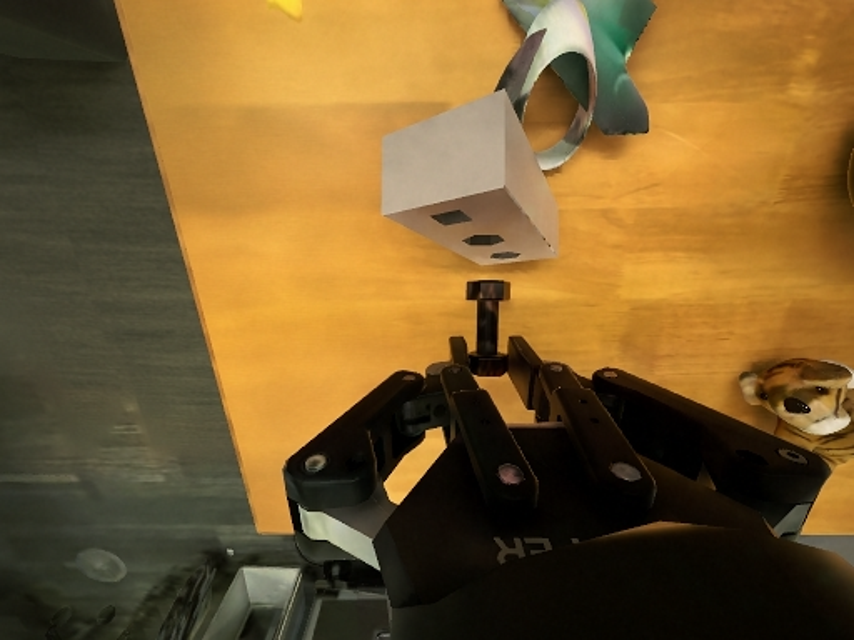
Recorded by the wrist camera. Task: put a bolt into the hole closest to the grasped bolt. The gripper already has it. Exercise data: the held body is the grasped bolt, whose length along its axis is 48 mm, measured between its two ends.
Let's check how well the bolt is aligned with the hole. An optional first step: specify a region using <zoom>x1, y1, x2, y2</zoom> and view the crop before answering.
<zoom>360, 200, 590, 430</zoom>
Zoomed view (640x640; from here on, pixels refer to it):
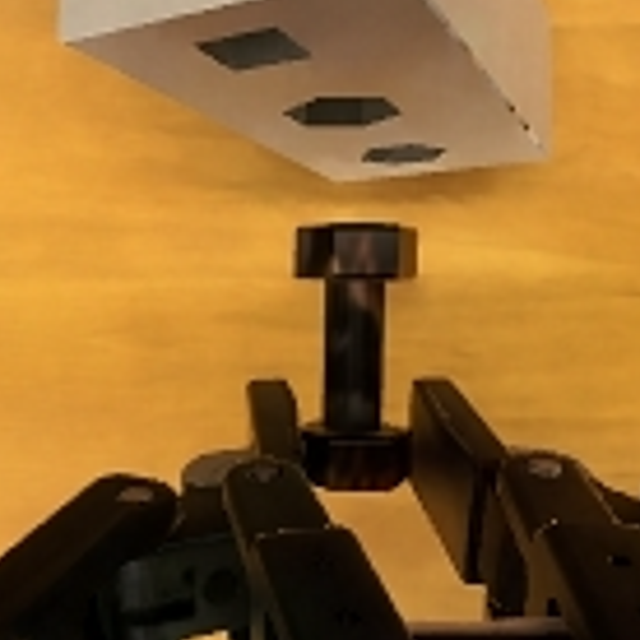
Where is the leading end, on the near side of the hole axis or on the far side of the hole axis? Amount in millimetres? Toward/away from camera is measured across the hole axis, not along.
Hard to tell from this view: probably between 10.0 mm to the near side and 4.0 mm to the far side. I'd look again from closer, or from another side.
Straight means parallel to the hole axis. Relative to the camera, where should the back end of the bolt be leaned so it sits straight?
Toward the camera
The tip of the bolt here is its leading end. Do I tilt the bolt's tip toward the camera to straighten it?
No.
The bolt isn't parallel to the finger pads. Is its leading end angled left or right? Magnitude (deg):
Right, 2°
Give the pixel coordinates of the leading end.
x=356, y=223
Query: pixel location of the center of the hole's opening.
x=342, y=113
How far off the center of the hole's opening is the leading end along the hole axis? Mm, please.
22.9 mm
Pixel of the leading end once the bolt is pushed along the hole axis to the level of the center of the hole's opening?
x=356, y=101
